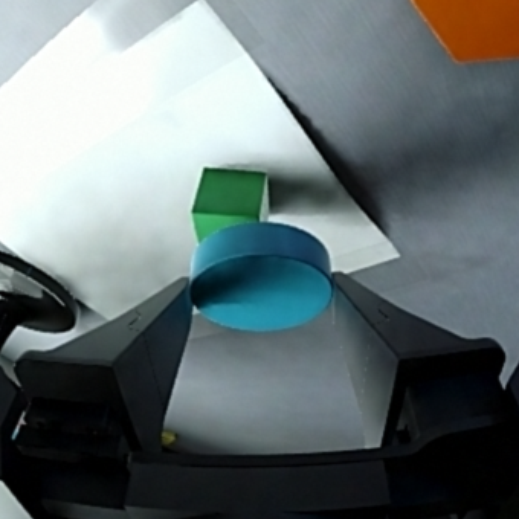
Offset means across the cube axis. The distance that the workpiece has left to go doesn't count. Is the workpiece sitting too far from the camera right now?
No

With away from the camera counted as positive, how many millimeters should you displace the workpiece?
4.2 mm

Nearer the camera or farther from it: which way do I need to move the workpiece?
Farther from it.

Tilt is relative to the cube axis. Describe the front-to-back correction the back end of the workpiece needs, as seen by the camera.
Leaning away from the camera

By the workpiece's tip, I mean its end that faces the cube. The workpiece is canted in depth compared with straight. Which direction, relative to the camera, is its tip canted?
Away from the camera

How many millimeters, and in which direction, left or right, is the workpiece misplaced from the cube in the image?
14.5 mm, right

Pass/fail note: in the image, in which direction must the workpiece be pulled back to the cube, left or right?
Left

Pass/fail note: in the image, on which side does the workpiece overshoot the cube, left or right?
Right

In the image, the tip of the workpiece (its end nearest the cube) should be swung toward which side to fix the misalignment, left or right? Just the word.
right

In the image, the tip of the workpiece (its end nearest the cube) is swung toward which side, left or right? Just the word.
left

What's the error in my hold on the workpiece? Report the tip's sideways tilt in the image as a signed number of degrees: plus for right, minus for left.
-7°
